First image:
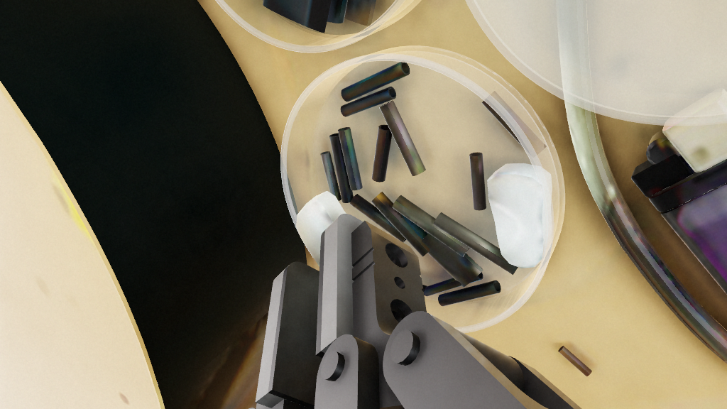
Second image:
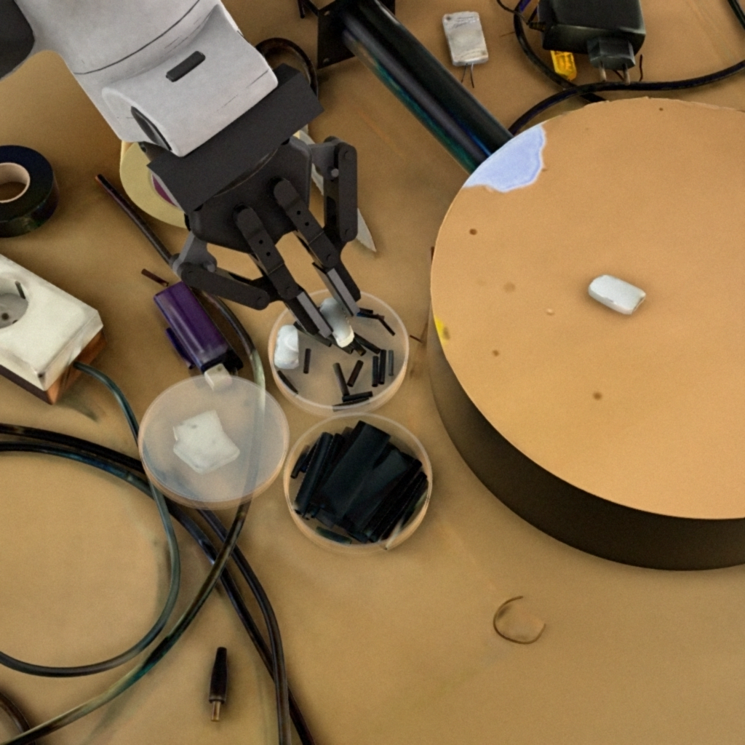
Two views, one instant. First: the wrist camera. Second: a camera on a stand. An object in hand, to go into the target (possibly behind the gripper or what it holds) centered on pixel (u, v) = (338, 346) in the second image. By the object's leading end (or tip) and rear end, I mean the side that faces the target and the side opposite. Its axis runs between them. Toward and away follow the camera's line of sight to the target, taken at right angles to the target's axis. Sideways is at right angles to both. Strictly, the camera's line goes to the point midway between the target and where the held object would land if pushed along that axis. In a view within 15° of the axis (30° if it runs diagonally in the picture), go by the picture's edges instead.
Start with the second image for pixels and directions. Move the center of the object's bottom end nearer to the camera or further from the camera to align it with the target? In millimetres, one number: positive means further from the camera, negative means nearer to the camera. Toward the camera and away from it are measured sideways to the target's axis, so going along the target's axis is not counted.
0
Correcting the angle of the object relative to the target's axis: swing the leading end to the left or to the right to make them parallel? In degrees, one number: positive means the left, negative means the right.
12
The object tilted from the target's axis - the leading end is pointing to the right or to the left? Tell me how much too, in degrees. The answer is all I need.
Right, 12°
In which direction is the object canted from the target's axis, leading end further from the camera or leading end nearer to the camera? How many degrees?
Further, 3°
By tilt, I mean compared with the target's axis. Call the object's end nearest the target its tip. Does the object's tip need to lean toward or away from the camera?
It needs to lean toward the camera.
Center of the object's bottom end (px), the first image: (350, 249)
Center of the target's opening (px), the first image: (397, 207)
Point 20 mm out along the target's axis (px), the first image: (362, 238)
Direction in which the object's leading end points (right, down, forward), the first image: [0.36, -0.36, 0.86]
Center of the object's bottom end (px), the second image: (338, 324)
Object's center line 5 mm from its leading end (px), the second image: (336, 320)
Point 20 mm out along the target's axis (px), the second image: (337, 330)
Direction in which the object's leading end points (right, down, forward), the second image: [0.20, 0.44, 0.87]
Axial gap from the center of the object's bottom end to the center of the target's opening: 26 mm
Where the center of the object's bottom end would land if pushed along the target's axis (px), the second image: (339, 345)
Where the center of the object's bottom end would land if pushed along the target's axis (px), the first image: (397, 209)
